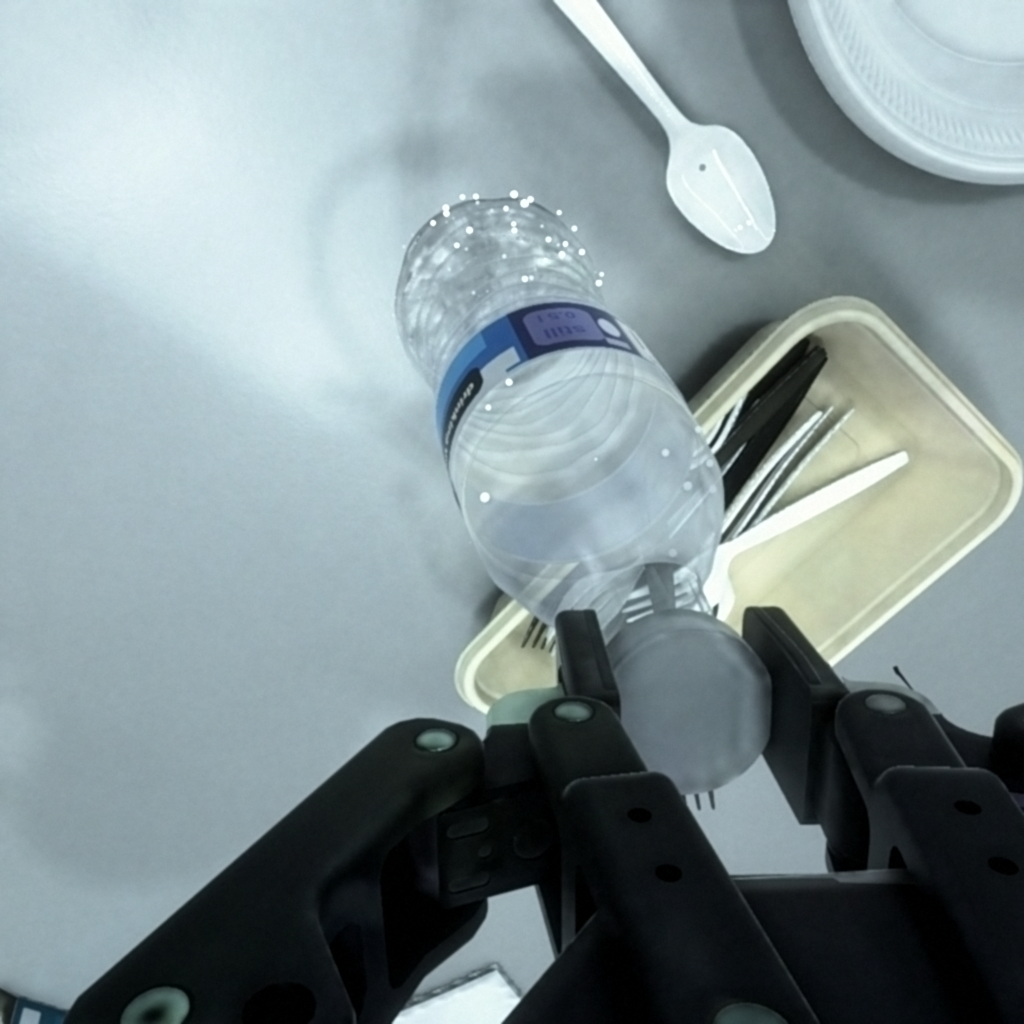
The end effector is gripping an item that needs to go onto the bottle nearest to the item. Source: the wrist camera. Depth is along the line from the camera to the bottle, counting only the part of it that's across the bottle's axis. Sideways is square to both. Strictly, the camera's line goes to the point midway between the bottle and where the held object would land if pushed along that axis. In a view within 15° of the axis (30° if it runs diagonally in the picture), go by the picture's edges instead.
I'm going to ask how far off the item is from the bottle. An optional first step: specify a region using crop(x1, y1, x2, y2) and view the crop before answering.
crop(520, 490, 830, 800)
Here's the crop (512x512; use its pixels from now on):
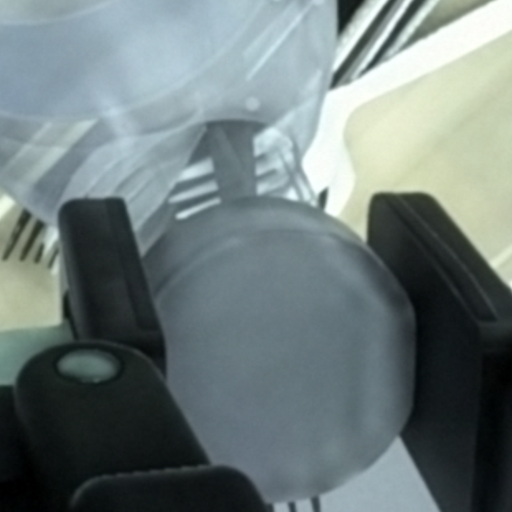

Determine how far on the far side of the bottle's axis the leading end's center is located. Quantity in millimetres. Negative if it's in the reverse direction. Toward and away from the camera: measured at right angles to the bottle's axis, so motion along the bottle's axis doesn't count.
-5.3

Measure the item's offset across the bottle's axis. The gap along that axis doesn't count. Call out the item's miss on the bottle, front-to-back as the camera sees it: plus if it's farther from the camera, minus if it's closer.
-5.3 mm

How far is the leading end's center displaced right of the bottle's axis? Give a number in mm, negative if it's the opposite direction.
-1.6

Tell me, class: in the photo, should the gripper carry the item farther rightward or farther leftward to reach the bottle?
It should carry it farther rightward.

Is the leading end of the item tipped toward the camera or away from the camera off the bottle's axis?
away

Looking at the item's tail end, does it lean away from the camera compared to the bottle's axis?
no

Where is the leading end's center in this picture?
(254,326)

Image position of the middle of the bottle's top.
(232,248)

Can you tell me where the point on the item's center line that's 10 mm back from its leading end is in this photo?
(273,362)

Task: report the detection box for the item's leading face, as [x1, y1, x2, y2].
[116, 193, 391, 454]

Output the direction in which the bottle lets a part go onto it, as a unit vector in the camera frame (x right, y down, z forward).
[-0.20, -0.56, 0.80]

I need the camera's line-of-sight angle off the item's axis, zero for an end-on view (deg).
24 deg

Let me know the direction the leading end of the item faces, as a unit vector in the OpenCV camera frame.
[-0.02, -0.18, 0.98]

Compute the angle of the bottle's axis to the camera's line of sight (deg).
47 deg

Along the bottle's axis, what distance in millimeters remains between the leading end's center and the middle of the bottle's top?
16.3 mm

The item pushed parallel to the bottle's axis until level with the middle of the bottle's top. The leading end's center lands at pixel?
(206,225)

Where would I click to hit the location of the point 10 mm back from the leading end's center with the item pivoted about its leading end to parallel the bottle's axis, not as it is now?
(287,396)

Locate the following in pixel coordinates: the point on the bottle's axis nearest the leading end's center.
(282,348)

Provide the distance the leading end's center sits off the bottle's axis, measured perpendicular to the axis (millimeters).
5.6 mm
